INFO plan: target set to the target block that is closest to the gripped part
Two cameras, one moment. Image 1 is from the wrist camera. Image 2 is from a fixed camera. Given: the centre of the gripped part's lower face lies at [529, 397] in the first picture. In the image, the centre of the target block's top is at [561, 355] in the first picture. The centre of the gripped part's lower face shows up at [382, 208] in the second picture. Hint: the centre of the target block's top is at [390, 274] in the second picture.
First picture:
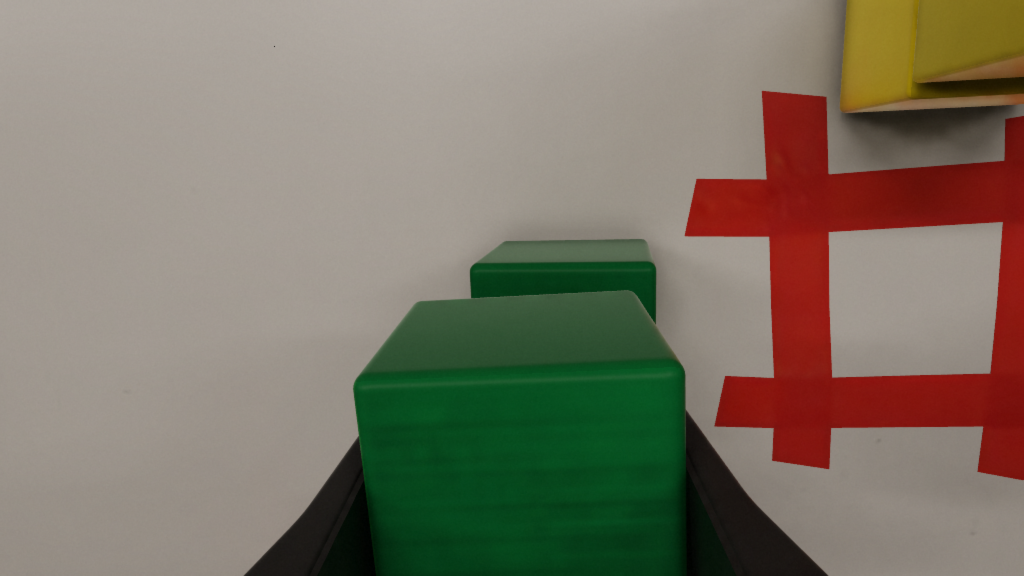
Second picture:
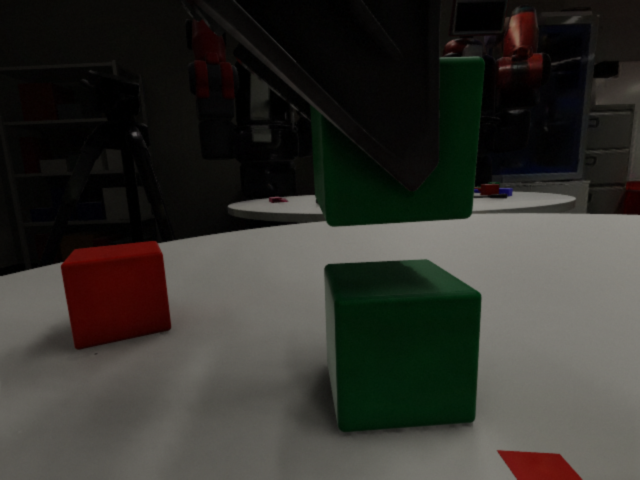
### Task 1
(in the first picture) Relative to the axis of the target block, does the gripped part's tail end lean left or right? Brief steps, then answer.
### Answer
Leading end at [529, 397]
30 mm back along its center line: [527, 460]
If it were straight, that would be at [505, 458]
The difference has a component of 21.3 px right
At about 5.44 px/mm, that's 21.3 / 5.44 = 3.9 mm
Its tail end leans asin(3.9 / 30) = 7° that way, so its leading end points left
So: Right

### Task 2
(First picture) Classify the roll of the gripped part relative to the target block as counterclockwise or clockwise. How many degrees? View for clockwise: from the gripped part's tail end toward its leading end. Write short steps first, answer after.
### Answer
Across its leading end, its midline runs from [423, 402] to [637, 393]
Matched to the target block, that would run from [423, 400] to [637, 395]
So it's rolled about 1° counterclockwise
So: 1° counterclockwise

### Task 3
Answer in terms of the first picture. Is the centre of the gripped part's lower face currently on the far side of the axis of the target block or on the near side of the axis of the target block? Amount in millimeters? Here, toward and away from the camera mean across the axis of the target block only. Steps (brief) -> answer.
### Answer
The first picture: leading end at [529, 397], target block at [561, 355]
The second picture: leading end at [382, 208], target block at [390, 274]
Let g be the gap along the axis, d the offset away from the first picture's camera, and s the offset to the right in the first picture
s ≈ -3.8 mm
In the first picture it looks 11.6 mm out along the axis: 0.32 g + 0.95 d + 0.03 s = 11.6
In the second picture it looks 26.2 mm out along the axis: 0.96 g + 0.03 d - 0.27 s = 26.2
Solving: g = 26.1 mm, d = 3.5 mm
So: 3.5 mm to the far side
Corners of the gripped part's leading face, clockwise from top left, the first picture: [413, 300], [635, 288], [639, 490], [432, 498]
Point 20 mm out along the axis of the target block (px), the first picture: [553, 381]
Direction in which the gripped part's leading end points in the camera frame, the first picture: [0.04, -0.21, 0.98]
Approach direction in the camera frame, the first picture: [0.17, -0.21, 0.96]
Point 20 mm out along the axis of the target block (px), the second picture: [390, 224]
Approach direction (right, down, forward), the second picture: [0.04, 0.98, 0.17]
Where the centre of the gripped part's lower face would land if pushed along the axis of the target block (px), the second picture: [382, 271]
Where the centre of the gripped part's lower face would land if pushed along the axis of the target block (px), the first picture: [543, 362]

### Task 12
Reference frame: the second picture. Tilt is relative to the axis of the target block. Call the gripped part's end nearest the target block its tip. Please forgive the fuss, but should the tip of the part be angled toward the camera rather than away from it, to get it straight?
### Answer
Yes

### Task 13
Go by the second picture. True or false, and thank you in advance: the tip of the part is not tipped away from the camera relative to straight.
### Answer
False
